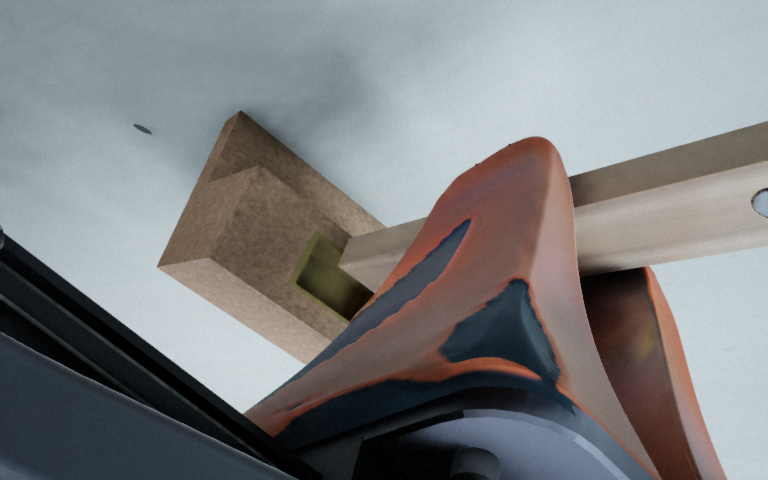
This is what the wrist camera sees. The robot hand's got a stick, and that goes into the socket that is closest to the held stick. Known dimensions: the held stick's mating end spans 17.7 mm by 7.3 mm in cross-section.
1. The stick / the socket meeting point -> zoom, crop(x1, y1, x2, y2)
crop(260, 170, 460, 370)
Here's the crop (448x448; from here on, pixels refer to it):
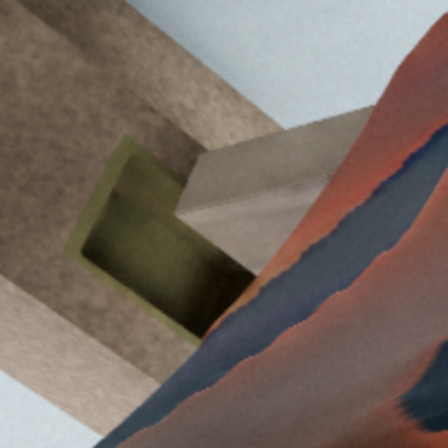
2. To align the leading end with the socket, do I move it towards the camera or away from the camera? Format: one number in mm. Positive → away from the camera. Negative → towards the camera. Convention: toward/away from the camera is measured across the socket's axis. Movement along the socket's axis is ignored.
-5
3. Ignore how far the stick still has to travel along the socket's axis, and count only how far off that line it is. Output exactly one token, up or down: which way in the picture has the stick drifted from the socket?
up
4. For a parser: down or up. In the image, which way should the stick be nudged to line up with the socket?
down
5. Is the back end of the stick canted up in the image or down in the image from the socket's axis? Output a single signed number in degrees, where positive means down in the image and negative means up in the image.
-4
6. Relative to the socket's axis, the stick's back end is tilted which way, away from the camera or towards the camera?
Away
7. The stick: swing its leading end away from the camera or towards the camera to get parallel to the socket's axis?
Away
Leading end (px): [249, 232]
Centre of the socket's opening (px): [189, 262]
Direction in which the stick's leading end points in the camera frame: [-0.63, 0.17, 0.76]
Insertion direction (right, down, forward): [-0.59, 0.10, 0.80]
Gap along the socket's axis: 4 mm
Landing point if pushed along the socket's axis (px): [226, 234]
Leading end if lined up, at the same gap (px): [212, 259]
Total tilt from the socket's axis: 5 degrees
